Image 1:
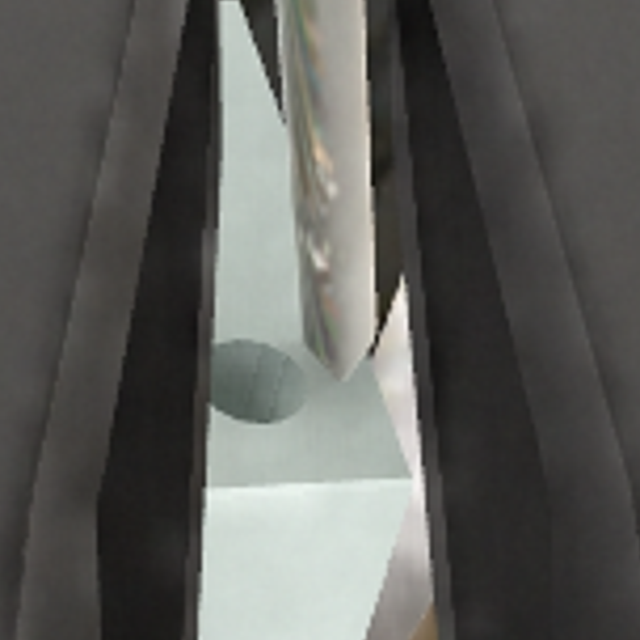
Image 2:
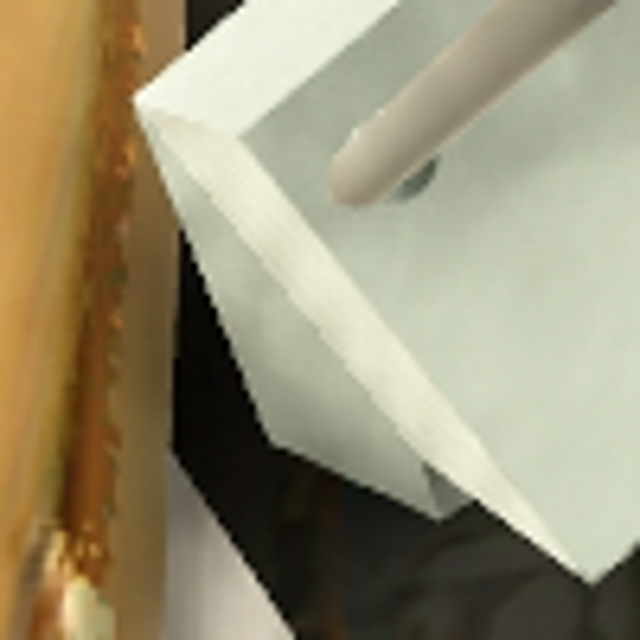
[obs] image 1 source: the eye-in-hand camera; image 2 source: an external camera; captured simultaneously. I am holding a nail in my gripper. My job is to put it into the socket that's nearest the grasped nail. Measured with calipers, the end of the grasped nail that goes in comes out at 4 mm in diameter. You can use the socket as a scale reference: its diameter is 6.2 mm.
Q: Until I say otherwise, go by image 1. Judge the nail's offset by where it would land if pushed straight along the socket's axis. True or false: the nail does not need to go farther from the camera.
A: True

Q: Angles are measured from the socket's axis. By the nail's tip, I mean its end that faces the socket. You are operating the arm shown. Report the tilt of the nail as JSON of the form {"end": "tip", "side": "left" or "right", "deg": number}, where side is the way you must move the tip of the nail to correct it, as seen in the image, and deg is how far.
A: {"end": "tip", "side": "left", "deg": 9.9}

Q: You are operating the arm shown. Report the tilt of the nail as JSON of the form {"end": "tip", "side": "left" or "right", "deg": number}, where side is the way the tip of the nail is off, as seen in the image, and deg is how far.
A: {"end": "tip", "side": "right", "deg": 9.9}

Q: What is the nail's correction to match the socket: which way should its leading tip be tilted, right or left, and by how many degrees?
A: Left, 9.9 degrees

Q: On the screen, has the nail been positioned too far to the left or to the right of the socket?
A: It has been positioned too far to the right.

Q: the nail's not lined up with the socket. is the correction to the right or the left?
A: to the left

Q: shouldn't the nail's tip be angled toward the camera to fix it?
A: yes

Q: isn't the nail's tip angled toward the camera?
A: no

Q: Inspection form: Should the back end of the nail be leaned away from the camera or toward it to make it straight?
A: The back end should be leaned 18.8° away from the camera.
